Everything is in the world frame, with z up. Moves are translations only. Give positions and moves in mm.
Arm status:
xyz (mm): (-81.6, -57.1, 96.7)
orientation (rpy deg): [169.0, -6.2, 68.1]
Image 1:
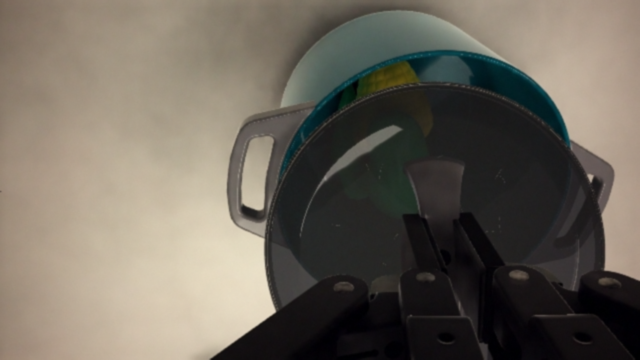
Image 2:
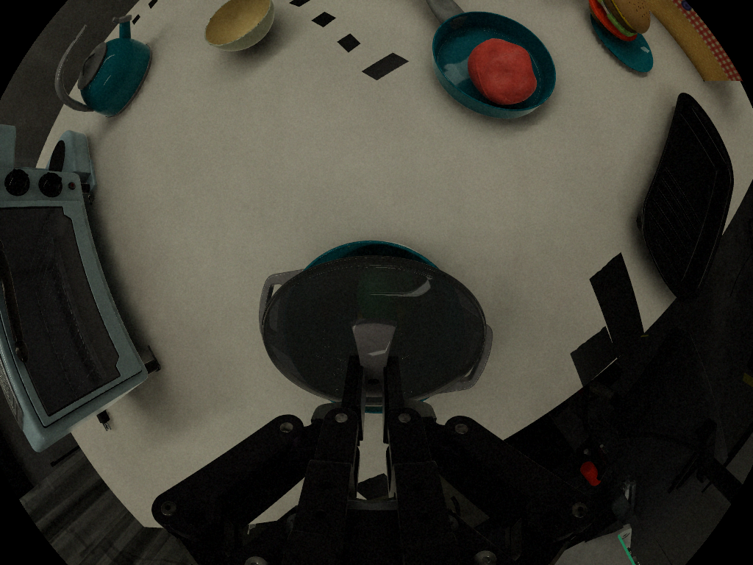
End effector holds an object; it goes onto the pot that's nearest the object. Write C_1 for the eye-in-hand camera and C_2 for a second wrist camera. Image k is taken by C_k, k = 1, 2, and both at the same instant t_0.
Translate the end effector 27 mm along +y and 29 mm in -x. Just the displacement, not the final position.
(-29.0, 27.0, 0.0)
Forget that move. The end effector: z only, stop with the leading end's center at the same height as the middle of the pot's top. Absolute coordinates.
(-81.6, -57.1, 69.3)
